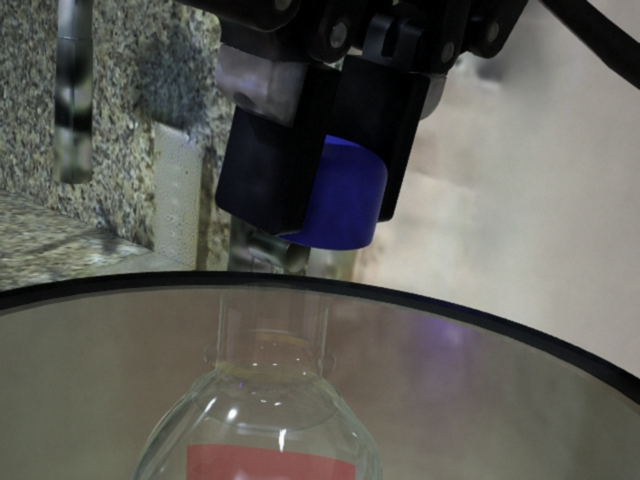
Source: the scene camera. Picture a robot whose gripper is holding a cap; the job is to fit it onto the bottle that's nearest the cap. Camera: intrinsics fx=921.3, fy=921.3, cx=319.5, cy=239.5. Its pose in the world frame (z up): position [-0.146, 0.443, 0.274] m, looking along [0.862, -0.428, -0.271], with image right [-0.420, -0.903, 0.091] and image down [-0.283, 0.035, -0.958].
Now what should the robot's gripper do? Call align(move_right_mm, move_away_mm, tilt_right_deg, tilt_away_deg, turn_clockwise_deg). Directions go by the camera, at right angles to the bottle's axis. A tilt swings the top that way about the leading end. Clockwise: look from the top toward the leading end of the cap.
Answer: align(-6.6, -9.5, -8, 4, 0)

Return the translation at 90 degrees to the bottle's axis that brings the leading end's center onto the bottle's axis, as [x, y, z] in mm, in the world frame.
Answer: [-5.8, 10.0, 0.0]

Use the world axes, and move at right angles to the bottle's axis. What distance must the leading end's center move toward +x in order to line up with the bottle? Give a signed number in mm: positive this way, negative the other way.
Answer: -5.8

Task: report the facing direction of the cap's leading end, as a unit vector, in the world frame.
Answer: [0.11, 0.10, -0.99]

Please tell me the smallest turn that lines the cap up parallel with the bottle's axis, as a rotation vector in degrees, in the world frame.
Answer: [-6, 6, 0]
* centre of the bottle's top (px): (274, 299)
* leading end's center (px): (309, 225)
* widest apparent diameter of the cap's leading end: 130 px
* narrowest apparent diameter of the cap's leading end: 40 px
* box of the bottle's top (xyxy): [221, 282, 328, 319]
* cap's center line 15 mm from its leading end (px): (323, 166)
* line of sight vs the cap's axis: 72 degrees
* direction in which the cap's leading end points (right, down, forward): [-0.22, 0.92, 0.32]
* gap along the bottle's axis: 16.3 mm
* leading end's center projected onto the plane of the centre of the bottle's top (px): (303, 289)
